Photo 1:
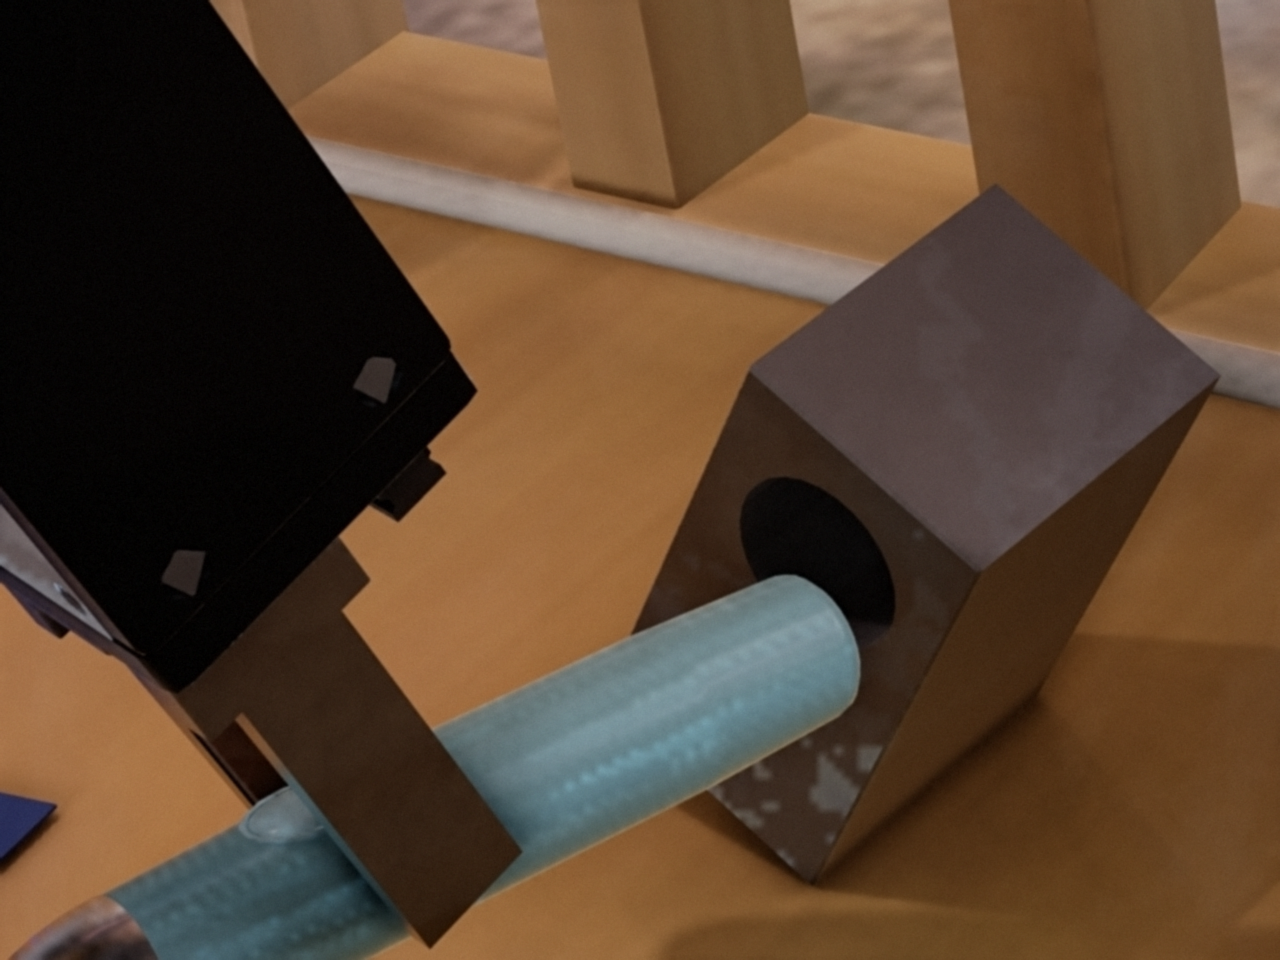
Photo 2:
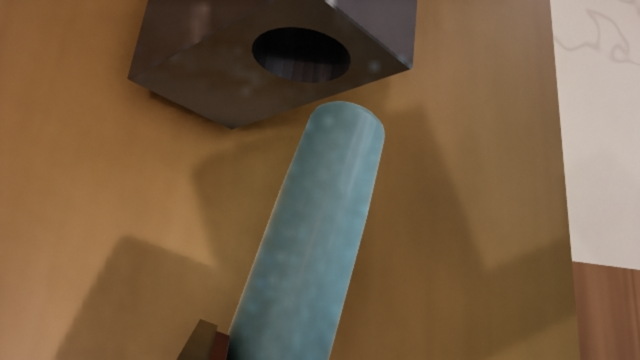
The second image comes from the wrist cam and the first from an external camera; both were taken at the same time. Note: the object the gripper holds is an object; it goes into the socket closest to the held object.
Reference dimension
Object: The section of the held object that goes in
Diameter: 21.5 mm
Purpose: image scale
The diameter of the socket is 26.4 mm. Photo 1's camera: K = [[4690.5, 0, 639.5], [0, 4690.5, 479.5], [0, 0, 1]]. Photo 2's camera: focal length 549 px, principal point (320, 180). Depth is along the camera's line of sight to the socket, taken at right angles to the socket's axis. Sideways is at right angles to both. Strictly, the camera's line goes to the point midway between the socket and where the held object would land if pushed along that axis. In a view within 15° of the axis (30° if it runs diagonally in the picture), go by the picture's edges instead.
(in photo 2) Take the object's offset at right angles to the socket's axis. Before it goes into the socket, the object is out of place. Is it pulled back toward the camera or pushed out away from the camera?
Pushed out
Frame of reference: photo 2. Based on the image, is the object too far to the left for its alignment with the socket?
No
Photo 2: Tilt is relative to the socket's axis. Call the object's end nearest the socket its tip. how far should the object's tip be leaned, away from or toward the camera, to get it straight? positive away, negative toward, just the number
-7°
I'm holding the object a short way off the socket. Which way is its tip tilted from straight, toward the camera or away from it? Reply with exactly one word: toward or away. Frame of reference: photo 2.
away
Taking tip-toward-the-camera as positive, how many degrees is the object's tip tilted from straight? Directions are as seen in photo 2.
-7 degrees
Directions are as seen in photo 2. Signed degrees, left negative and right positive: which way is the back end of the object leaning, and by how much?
-10°
